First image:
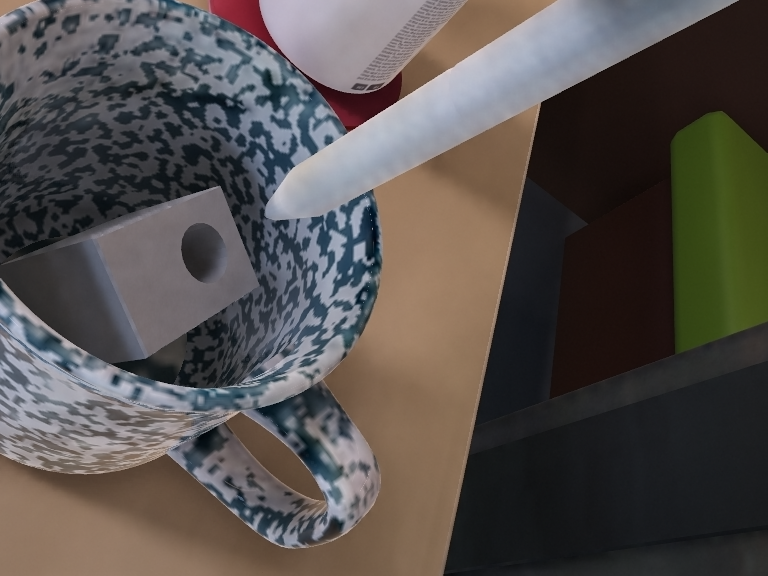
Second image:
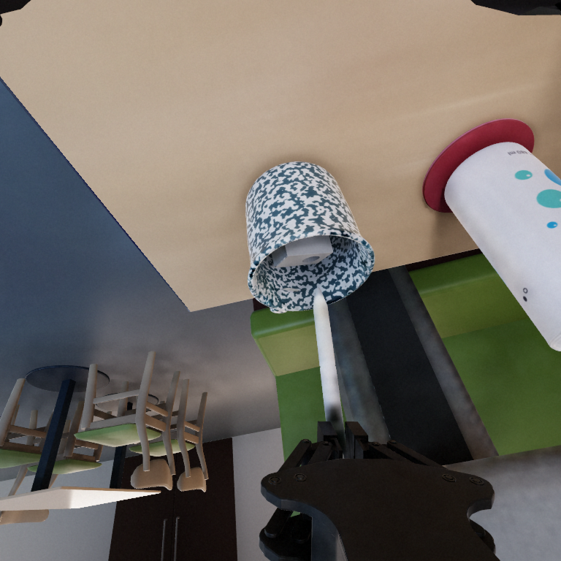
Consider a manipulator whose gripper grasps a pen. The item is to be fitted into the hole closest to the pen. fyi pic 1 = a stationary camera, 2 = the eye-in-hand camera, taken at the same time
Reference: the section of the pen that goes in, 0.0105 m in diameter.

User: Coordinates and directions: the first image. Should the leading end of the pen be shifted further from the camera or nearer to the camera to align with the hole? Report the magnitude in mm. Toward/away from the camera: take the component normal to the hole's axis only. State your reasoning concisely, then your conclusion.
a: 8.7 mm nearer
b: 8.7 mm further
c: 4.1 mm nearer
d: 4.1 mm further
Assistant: The first image: leading end at [267, 214], hole at [205, 253]
The second image: leading end at [317, 287], hole at [310, 259]
Let g be the gap along the axis, d the offset away from the first image's camera, and s the offset downward in the first image
s ≈ -4.8 mm
In the first image it looks 14.2 mm out along the axis: 0.71 g + 0.71 d + 0.01 s = 14.2
In the second image it looks 21.8 mm out along the axis: 0.97 g + 0.17 d + 0.2 s = 21.8
Solving: g = 24.2 mm, d = -4.1 mm
=> d
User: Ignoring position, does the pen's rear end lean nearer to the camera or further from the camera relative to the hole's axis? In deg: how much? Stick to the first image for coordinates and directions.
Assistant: 15° nearer
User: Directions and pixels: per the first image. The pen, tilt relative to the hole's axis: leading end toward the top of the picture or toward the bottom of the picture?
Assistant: down
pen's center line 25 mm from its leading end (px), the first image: [336, 175]
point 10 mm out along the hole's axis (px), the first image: [236, 245]
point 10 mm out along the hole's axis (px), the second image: [313, 271]
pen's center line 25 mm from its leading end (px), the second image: [321, 318]
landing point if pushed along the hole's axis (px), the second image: [310, 257]
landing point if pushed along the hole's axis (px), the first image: [186, 236]
